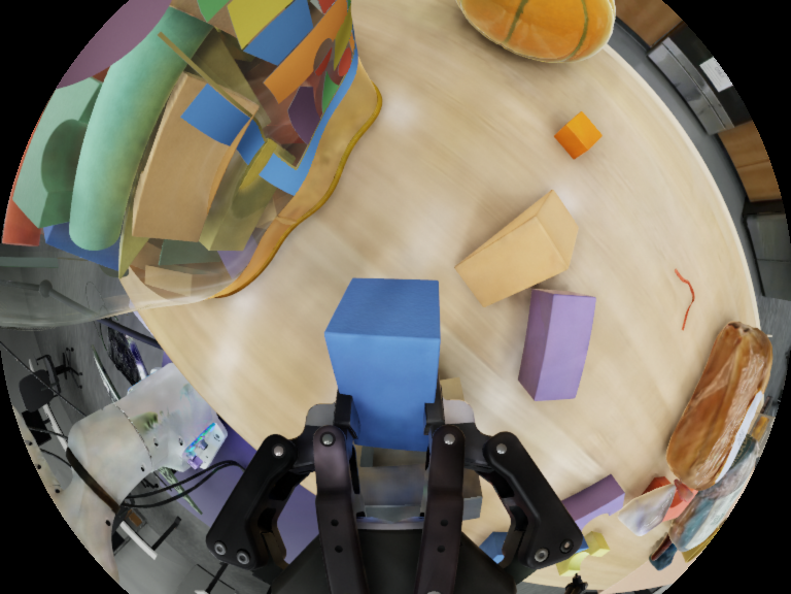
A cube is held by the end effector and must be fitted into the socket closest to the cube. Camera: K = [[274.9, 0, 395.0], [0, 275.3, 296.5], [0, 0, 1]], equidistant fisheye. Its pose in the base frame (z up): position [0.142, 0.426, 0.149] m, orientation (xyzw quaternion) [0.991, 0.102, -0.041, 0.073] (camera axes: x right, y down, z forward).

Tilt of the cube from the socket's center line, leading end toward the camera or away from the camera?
Away
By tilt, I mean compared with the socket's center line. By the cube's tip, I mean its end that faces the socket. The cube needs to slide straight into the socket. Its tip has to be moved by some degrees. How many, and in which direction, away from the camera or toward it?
6.3 degrees, toward the camera.
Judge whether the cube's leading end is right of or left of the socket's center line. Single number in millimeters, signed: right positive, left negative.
+1.5
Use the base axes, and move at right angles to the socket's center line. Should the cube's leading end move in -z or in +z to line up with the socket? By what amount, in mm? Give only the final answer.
1.5 mm -z
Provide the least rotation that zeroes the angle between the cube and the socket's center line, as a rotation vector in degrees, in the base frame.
[-2, -5, 9]
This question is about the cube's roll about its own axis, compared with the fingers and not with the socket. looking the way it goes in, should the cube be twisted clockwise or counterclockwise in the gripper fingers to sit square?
counterclockwise
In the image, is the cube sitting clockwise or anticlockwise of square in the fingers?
clockwise
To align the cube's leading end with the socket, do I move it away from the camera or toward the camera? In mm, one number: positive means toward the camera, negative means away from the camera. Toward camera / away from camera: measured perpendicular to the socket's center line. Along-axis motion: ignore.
-2.2
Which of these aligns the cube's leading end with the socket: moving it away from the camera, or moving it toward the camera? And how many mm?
2.2 mm away
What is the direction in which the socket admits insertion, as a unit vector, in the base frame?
[0.35, -0.87, -0.35]
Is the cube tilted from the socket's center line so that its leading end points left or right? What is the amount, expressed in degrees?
8.3° left
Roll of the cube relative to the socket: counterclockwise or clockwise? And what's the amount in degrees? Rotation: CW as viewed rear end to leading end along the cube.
5.8° clockwise
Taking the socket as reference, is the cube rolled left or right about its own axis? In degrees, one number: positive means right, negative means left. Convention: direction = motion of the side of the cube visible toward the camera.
-5.8
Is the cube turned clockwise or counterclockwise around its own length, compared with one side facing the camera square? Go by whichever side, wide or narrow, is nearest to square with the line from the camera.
Clockwise
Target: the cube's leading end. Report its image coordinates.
[395, 418]
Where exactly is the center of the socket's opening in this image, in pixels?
[397, 433]
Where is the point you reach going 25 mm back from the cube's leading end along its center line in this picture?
[393, 390]
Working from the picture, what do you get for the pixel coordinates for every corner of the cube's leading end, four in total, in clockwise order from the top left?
[368, 389], [430, 393], [427, 452], [354, 445]
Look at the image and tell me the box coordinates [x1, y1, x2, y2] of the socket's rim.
[359, 401, 436, 467]
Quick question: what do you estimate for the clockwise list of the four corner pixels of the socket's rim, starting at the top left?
[366, 408], [431, 401], [436, 462], [359, 467]
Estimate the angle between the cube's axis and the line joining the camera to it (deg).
33.0
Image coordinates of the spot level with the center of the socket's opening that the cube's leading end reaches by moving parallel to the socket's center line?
[401, 435]
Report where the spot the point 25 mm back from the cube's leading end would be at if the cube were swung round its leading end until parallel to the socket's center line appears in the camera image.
[384, 388]
